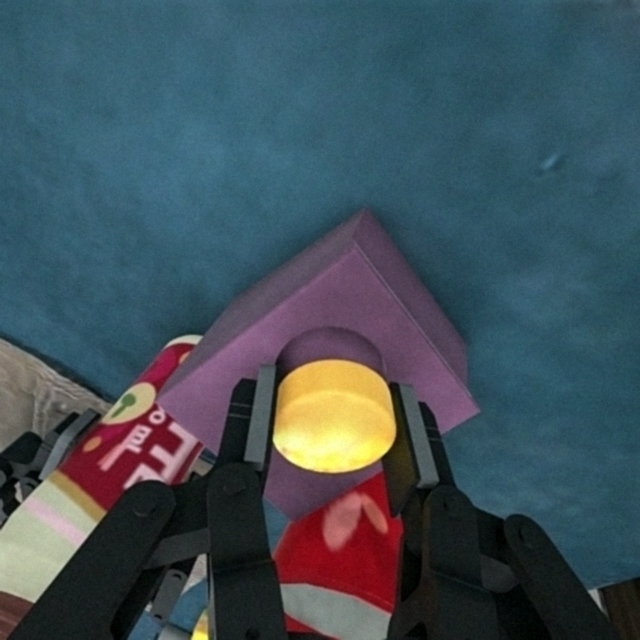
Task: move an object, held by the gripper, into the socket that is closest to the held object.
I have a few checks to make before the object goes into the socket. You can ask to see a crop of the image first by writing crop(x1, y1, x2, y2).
crop(200, 290, 430, 520)
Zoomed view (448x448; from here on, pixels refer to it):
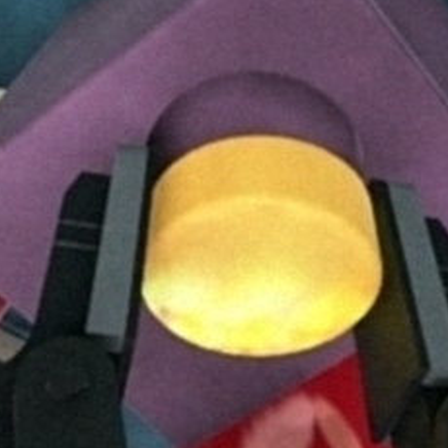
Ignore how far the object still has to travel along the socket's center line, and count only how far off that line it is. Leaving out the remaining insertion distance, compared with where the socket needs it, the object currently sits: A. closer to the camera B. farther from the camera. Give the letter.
A
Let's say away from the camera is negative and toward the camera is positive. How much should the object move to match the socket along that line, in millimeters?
-4 mm
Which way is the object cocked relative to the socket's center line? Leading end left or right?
right
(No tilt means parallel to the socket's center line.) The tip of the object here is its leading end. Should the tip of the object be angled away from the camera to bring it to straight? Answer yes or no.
yes
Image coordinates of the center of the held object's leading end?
(260, 209)
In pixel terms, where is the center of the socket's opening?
(253, 171)
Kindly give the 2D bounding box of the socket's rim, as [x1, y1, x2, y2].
[142, 70, 363, 263]
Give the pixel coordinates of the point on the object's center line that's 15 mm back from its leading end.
(263, 281)
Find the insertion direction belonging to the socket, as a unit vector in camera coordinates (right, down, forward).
[-0.02, -0.39, 0.92]
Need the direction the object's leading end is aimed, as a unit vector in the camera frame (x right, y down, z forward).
[-0.01, -0.60, 0.80]
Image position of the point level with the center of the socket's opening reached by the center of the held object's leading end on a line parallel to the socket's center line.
(255, 153)
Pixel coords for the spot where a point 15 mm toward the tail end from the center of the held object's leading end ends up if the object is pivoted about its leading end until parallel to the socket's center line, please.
(265, 264)
